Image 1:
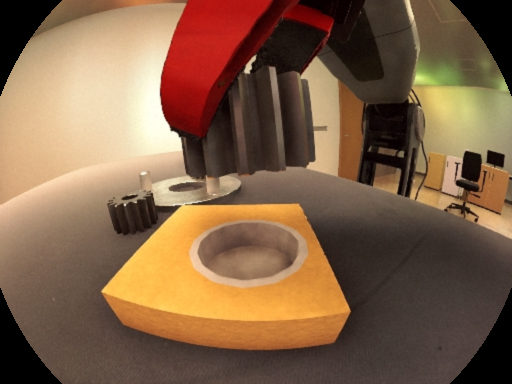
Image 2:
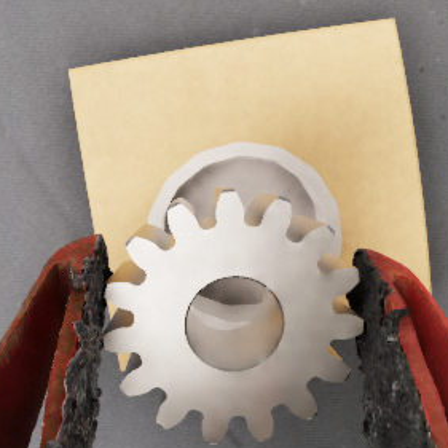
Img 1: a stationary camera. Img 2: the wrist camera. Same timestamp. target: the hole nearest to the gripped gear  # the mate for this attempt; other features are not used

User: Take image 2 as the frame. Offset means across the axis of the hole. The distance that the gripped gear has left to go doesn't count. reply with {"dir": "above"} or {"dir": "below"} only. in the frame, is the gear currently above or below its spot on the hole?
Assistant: {"dir": "below"}
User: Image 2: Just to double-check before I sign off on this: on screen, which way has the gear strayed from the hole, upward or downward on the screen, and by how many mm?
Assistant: Downward, 3.8 mm
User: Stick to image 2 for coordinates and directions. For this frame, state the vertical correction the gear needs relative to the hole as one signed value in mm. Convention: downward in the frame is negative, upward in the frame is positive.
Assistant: +3.8 mm
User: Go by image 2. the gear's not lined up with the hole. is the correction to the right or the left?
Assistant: to the right
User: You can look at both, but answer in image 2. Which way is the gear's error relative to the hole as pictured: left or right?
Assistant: Left
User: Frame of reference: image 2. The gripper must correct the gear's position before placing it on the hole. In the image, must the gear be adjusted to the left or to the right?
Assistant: To the right
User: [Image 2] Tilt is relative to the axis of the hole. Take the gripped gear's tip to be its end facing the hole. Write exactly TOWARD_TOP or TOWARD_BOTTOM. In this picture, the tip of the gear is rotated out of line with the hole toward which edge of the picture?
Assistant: TOWARD_BOTTOM
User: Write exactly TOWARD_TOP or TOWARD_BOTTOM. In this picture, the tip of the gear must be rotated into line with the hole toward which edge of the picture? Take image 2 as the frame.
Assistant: TOWARD_TOP
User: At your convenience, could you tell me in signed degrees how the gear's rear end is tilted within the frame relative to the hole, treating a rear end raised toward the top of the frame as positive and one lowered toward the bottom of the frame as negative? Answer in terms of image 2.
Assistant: +5°
